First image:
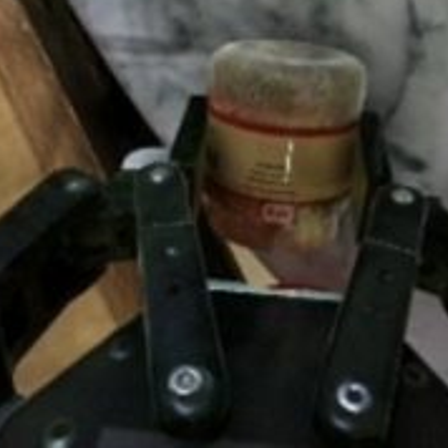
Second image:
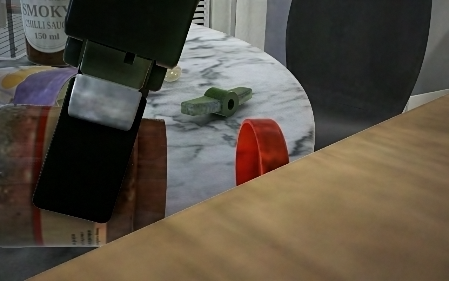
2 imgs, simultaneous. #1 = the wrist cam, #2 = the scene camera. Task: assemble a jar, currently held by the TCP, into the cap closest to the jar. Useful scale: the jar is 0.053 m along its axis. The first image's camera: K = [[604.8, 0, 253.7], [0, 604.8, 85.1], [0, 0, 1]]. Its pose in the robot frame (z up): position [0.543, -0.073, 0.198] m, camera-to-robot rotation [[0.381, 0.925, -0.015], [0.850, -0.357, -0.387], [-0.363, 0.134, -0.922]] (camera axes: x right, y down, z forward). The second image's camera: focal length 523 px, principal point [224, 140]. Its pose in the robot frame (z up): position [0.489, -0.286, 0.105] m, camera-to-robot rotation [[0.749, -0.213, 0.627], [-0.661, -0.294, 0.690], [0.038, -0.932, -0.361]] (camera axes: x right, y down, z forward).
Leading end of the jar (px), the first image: [271, 220]
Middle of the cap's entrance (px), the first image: [304, 317]
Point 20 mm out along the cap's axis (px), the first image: [312, 260]
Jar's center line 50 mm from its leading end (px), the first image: [288, 62]
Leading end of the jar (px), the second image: [161, 178]
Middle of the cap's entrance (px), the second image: [247, 176]
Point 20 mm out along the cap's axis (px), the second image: [194, 178]
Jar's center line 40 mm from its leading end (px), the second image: [35, 175]
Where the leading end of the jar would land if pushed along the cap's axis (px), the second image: [257, 174]
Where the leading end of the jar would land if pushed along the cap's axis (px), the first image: [260, 316]
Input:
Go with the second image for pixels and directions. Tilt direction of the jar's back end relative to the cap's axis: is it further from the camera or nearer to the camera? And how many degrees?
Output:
Nearer, 0.9 degrees
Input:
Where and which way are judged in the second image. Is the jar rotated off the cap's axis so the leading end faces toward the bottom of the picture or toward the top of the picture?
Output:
Down
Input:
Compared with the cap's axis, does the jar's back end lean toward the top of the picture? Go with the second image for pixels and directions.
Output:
Yes
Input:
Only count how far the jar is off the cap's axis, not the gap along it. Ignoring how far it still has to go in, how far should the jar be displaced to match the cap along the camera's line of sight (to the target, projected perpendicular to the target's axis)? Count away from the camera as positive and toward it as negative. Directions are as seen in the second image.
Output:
+14.4 mm
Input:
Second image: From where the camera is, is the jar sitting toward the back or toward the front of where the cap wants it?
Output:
front
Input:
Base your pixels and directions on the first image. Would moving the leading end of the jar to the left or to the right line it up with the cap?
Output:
Right
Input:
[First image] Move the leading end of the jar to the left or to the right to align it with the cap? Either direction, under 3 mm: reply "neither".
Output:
Right
